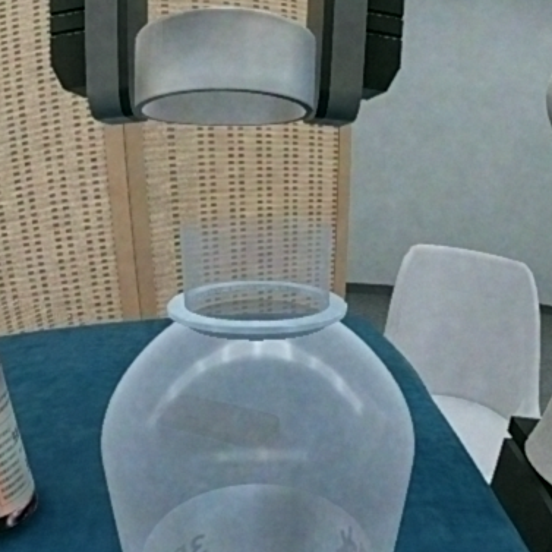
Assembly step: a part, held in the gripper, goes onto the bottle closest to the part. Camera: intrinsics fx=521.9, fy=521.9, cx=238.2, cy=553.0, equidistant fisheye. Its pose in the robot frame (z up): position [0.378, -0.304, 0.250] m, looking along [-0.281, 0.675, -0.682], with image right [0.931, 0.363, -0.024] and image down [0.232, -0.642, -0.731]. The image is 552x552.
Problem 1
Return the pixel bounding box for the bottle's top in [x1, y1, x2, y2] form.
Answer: [167, 280, 346, 326]
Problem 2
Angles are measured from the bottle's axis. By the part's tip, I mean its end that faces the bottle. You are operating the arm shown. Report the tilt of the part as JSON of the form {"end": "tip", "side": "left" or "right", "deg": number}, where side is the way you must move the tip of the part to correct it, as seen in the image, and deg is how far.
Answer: {"end": "tip", "side": "right", "deg": 3}
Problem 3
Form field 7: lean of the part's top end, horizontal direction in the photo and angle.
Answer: Right, 3°
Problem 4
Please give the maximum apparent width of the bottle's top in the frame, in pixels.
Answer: 180 px
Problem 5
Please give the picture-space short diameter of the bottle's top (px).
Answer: 46 px
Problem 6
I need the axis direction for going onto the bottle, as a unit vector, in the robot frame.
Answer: [0.00, 0.00, -1.00]
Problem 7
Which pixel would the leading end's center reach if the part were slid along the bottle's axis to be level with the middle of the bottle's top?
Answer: [229, 290]
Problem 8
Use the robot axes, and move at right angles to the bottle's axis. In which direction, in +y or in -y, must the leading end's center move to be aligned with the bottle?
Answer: -y
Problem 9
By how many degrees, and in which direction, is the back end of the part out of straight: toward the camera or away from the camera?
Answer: 8°, away from the camera
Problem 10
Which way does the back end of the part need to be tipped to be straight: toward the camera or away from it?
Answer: The back end needs to be tipped toward the camera.
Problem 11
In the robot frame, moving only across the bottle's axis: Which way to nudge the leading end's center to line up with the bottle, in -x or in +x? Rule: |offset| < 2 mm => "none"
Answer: +x
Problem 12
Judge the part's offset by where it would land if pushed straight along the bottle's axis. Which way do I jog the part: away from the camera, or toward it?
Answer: toward
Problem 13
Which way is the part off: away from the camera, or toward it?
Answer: away
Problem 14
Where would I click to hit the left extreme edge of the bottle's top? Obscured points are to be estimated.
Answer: [166, 303]
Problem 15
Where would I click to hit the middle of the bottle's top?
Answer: [256, 299]
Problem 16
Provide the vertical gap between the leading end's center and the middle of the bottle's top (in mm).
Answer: 34 mm
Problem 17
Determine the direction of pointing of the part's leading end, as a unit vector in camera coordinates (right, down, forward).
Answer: [-0.02, 0.82, 0.58]
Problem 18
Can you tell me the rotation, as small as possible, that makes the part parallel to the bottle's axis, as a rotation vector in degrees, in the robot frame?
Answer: [8, 0, 0]
